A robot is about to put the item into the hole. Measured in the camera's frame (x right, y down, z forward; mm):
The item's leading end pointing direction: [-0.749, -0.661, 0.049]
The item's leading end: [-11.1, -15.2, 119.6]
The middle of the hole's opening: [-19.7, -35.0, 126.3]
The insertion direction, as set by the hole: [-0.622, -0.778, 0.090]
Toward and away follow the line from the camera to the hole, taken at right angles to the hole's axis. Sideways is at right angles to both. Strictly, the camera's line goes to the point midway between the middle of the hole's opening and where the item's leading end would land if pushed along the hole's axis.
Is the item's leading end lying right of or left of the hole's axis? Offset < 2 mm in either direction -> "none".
Left
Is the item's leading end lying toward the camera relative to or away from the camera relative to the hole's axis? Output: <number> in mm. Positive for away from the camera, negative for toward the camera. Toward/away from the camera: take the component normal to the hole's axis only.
-5.0
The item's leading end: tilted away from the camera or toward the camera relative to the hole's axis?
Toward
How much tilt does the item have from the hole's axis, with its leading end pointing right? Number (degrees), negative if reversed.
-10
